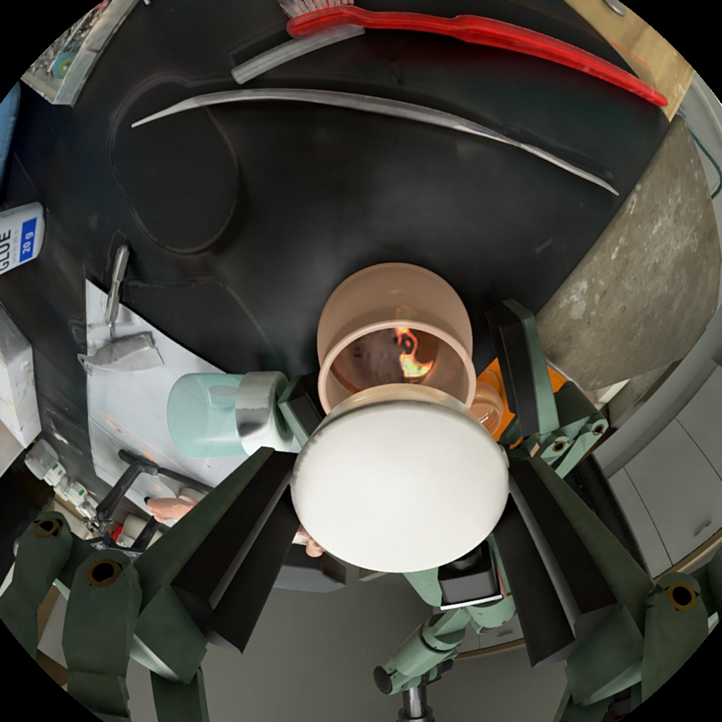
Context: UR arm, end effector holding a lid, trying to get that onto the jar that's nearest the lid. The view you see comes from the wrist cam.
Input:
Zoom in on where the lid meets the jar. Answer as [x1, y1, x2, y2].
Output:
[210, 270, 580, 640]
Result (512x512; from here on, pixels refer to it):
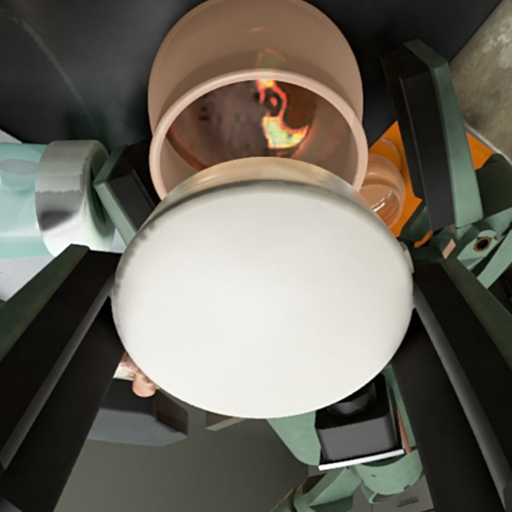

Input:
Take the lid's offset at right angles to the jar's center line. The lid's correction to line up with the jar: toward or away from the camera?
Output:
Toward

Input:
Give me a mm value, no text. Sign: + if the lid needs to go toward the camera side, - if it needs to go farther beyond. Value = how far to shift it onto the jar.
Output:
17.4

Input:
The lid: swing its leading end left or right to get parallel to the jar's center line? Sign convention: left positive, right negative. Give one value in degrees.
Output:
1

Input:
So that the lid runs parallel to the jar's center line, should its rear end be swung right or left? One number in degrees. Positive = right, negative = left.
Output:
1

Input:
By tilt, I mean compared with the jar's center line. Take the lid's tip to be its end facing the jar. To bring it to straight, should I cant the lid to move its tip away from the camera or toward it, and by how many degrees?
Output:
Tip toward the camera, 18°
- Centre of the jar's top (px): (259, 172)
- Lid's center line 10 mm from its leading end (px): (262, 303)
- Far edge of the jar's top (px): (262, 248)
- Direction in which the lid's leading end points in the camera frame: [0.11, -0.22, 0.97]
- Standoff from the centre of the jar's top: 15.6 mm
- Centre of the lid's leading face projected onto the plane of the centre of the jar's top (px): (261, 228)
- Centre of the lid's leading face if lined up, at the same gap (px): (261, 221)
